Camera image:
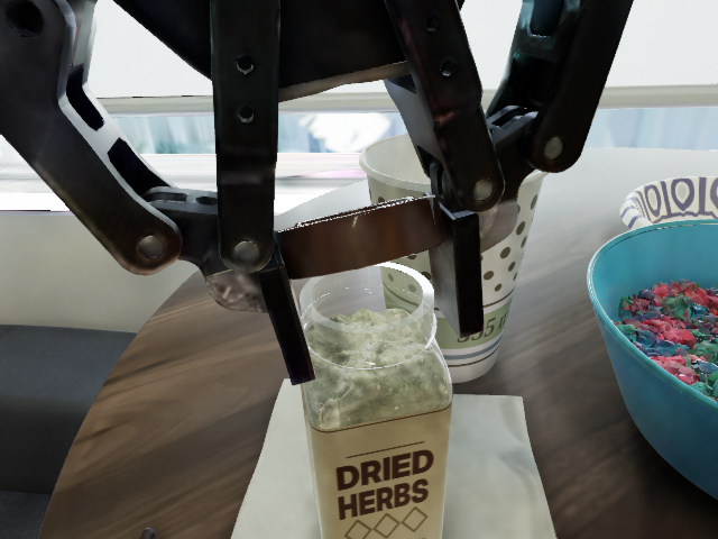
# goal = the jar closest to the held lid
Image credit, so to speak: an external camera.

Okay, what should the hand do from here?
Tilt the held lid's back end 11° right and 22° closer to the camera, pivoting on its bottom. Then guide it straight on.
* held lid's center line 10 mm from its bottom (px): (356, 221)
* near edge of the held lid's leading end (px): (357, 269)
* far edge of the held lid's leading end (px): (370, 248)
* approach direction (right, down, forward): [0.04, 0.87, 0.49]
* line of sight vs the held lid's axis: 84°
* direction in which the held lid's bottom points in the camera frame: [0.23, 0.97, 0.12]
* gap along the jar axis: 12.0 mm
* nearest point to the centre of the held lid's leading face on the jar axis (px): (365, 255)
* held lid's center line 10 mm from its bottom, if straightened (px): (363, 223)
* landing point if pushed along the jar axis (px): (366, 295)
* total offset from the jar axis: 1.2 mm
